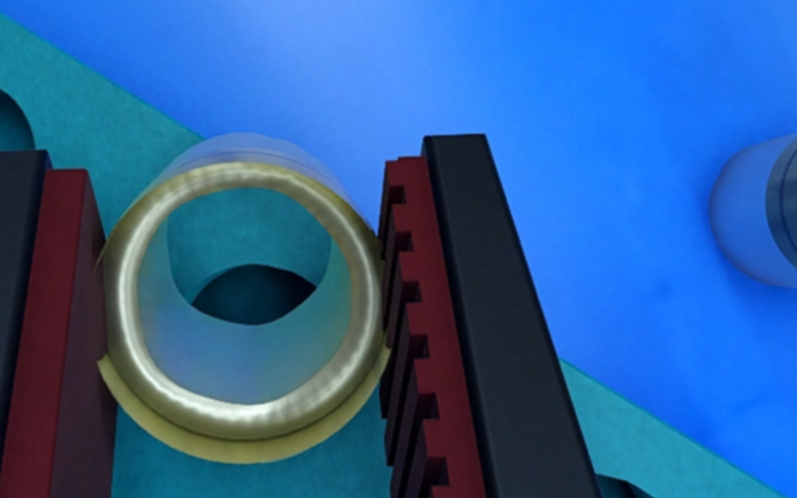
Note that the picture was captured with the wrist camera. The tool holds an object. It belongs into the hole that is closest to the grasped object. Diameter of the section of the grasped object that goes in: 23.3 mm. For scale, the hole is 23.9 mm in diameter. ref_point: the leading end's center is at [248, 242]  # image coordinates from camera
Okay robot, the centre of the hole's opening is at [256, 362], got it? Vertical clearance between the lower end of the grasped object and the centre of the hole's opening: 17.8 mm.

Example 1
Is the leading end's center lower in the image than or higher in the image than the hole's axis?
Higher
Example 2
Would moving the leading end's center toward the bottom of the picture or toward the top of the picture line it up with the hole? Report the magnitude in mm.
14.4 mm down
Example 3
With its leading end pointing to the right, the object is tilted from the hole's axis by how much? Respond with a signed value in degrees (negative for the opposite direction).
-3
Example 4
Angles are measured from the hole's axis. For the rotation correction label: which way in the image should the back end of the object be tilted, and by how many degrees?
Left, 3°
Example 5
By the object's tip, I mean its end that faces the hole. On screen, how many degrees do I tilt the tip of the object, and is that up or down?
11°, down
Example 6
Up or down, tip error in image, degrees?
Up 11°
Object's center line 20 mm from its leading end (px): [244, 284]
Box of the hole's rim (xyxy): [159, 265, 354, 462]
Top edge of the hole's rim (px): [256, 263]
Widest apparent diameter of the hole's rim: 200 px
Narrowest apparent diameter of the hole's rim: 195 px
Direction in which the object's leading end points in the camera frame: [-0.01, -0.09, 1.00]
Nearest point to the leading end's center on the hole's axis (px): [246, 381]
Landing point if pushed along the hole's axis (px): [258, 243]
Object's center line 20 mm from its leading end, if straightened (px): [232, 239]
